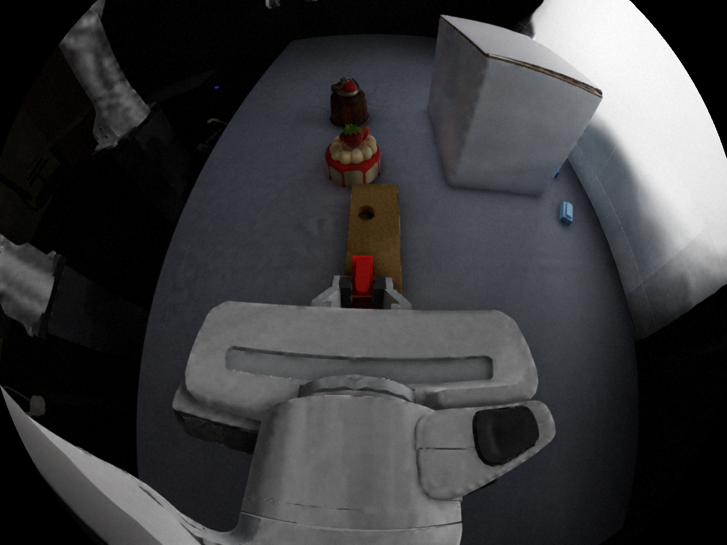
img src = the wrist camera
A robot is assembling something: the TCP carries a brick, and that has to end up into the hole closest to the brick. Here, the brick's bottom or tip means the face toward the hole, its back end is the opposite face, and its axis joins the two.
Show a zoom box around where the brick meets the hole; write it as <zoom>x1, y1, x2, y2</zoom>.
<zoom>310, 230, 410, 330</zoom>
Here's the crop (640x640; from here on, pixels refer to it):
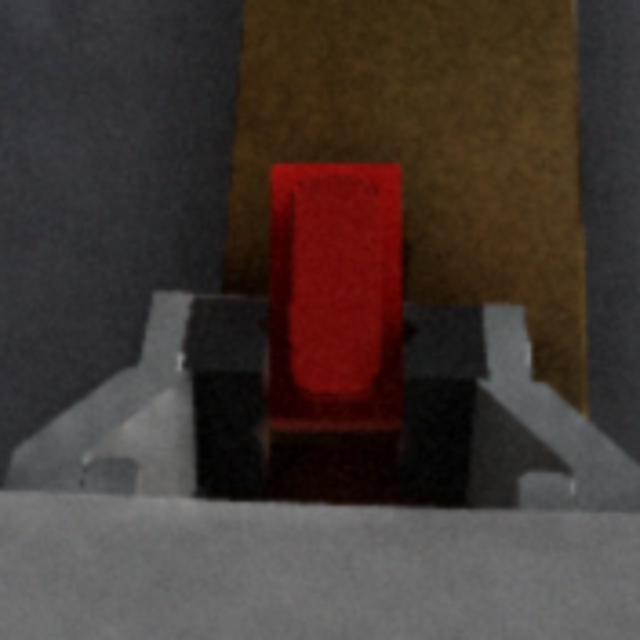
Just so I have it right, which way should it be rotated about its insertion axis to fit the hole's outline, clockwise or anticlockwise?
Clockwise
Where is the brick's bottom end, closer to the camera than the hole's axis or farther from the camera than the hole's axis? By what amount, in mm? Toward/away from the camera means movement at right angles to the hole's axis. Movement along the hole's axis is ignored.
Closer, 0.4 mm
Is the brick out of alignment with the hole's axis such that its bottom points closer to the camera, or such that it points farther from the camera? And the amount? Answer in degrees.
Farther, 13 degrees
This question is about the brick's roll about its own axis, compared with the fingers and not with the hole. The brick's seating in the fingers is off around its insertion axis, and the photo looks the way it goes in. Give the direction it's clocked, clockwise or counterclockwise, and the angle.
counterclockwise, 2°
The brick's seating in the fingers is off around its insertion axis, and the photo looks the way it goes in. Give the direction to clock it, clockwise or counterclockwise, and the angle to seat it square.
clockwise, 2°
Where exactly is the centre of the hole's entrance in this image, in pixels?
(339, 324)
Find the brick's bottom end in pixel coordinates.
(336, 305)
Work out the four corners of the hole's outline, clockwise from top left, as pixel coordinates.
(278, 208), (410, 211), (404, 447), (264, 443)
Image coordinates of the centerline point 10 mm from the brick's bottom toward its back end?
(335, 289)
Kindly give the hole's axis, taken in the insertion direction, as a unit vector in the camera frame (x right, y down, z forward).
[0.03, 0.42, 0.91]
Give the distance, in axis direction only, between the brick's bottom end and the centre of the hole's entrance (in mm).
7.1 mm
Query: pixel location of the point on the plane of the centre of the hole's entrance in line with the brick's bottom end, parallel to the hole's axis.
(338, 327)
